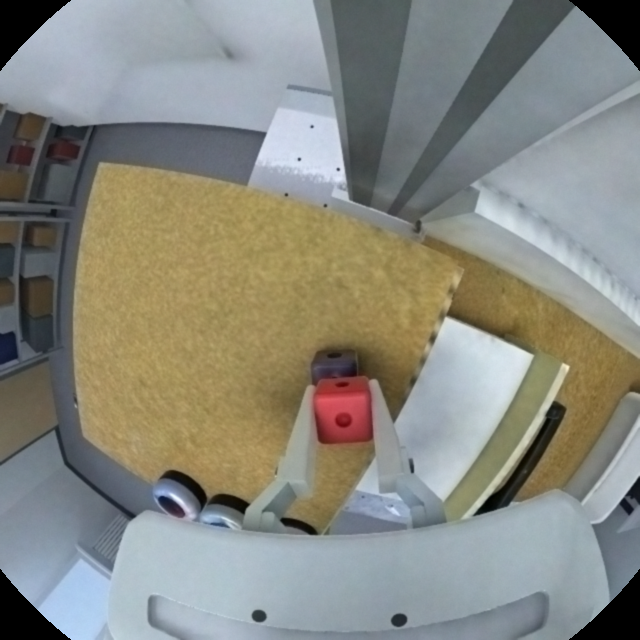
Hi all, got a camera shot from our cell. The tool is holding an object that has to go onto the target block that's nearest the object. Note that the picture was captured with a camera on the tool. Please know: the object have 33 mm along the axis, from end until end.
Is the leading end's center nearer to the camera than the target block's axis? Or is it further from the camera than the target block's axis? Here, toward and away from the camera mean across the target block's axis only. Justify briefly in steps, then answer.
Leading end at [345, 399], target block at [334, 384]
Gap along the axis ≈ 15.8 mm
Pushed straight on, it lands at [346, 389]
Its miss has a component of 3.3 px further from the camera
Scale that way ≈ 1.22 px/mm
Offset = 3.3 / 1.22 = 2.7 mm
Answer: further

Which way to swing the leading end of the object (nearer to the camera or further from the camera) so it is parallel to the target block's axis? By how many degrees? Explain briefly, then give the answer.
If it were straight, the object would be seen about 28° from end-on
It's seen about 21° from end-on
Its tail end leans 28 - 21 = 7° nearer to the camera, so its leading end points further from the camera
Answer: 7° nearer

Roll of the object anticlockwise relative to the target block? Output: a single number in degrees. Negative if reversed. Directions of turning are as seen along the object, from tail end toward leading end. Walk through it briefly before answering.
Across its leading end, its midline runs from [321, 401] to [368, 397]
Matched to the target block, that would run from [321, 400] to [369, 398]
So it's rolled about 2° anticlockwise
Answer: +2

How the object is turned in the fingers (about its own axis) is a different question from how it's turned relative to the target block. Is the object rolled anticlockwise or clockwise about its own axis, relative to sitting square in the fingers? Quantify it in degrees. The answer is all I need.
1° clockwise
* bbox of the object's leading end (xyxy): [319, 375, 370, 422]
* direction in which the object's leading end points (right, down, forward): [0.11, -0.08, 0.99]
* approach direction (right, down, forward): [0.12, -0.20, 0.97]
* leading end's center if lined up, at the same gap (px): [332, 394]
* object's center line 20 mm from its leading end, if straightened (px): [343, 414]
